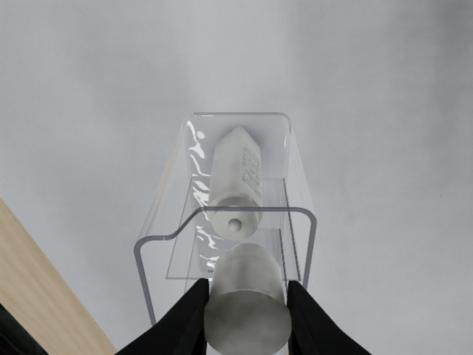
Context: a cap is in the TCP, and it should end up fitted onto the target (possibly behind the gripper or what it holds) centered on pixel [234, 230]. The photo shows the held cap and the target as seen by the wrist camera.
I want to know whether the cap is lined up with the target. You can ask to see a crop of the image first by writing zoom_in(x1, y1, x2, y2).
zoom_in(160, 155, 360, 355)
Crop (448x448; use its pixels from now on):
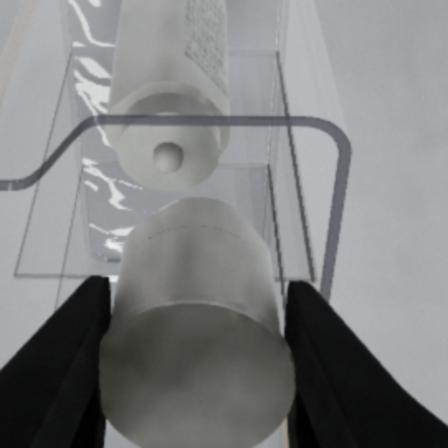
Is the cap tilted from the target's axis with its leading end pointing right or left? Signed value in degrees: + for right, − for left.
0.6
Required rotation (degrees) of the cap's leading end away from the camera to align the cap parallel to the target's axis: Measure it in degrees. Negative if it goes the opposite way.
-12.0
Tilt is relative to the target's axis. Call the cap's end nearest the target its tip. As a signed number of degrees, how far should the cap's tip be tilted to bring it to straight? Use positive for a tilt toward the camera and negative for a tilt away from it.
+12.0°
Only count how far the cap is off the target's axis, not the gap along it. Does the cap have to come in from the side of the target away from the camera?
Yes
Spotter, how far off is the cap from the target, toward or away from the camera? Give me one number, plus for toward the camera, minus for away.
-2.2 mm
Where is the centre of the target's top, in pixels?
(167, 167)
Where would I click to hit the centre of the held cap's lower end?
(195, 261)
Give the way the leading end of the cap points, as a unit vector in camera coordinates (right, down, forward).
[0.04, -0.36, 0.93]
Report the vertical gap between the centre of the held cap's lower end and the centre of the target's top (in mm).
19.6
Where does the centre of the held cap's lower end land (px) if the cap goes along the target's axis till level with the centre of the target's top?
(196, 177)
